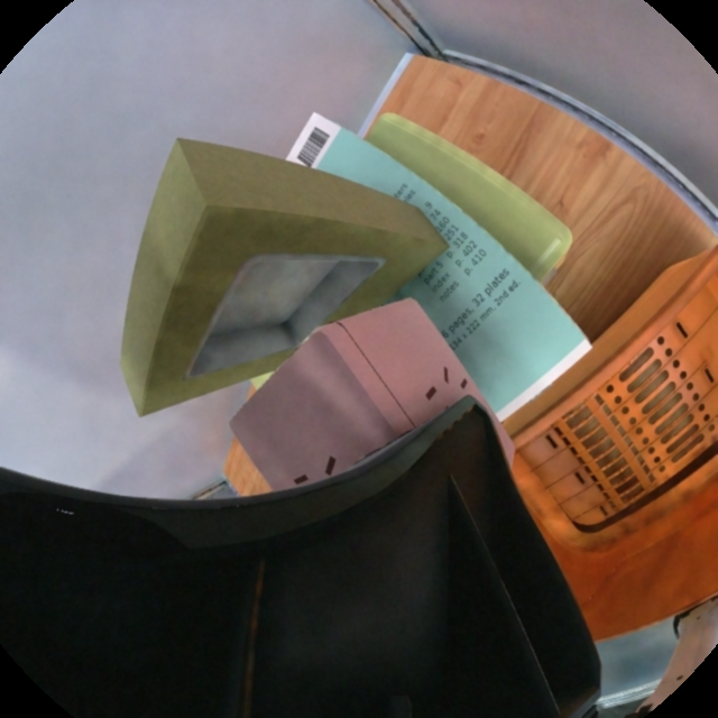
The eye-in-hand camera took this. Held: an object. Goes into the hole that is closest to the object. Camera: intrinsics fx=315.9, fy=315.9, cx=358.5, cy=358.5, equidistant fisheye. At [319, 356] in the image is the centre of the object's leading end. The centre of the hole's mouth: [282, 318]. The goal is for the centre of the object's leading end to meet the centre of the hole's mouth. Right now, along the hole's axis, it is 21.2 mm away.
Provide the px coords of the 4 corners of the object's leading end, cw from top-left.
[318, 322], [412, 294], [320, 371], [224, 422]
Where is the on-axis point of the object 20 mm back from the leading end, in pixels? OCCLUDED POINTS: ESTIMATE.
[353, 404]
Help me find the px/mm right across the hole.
2.7
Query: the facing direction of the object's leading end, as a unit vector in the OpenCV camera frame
[-0.58, -0.81, 0.07]
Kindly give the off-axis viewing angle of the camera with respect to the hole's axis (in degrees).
68.7
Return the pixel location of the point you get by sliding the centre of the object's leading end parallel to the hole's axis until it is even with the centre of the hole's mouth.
[290, 306]
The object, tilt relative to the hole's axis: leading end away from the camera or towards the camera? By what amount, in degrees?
3.1° towards
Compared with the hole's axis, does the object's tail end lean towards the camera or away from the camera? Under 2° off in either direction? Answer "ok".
away
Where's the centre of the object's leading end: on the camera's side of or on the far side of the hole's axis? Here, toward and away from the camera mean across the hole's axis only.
camera's side
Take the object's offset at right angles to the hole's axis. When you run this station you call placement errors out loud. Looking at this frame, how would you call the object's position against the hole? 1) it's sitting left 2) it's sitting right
2
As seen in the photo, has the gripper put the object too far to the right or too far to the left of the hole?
It has put it too far to the right.
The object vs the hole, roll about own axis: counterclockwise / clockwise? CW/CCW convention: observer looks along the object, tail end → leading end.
clockwise
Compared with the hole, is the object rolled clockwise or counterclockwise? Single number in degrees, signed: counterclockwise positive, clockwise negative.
-2.0
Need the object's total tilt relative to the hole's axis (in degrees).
5.0
